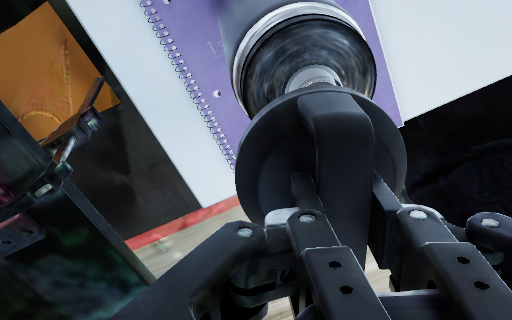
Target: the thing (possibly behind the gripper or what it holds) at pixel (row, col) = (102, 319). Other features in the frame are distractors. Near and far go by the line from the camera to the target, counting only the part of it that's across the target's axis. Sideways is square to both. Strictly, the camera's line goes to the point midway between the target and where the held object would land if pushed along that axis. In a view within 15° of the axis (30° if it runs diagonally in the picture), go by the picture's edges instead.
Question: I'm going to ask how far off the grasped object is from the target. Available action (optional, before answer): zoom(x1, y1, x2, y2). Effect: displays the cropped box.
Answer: zoom(160, 30, 450, 320)
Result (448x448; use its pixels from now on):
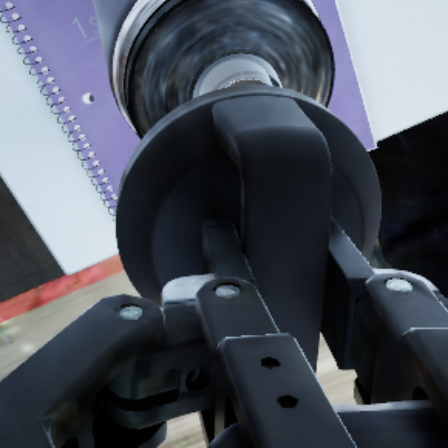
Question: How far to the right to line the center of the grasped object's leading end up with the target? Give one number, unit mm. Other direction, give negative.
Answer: 15.4
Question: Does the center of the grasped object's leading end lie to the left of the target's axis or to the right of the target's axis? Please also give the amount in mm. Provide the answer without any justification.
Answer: left, 15.4 mm
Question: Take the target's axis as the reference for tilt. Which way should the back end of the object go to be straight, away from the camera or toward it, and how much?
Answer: Away from the camera, 11 degrees.
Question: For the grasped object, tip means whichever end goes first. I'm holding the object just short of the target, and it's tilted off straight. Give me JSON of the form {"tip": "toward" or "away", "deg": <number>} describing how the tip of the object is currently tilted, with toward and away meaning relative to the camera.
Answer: {"tip": "away", "deg": 11}
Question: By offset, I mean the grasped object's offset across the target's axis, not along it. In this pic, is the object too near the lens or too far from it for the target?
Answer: Too far
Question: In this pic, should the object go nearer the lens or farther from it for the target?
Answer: Nearer
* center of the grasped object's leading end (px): (242, 209)
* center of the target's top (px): (246, 112)
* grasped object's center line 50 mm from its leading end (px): (280, 289)
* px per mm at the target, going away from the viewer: 2.6
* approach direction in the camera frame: [-0.12, -0.52, 0.85]
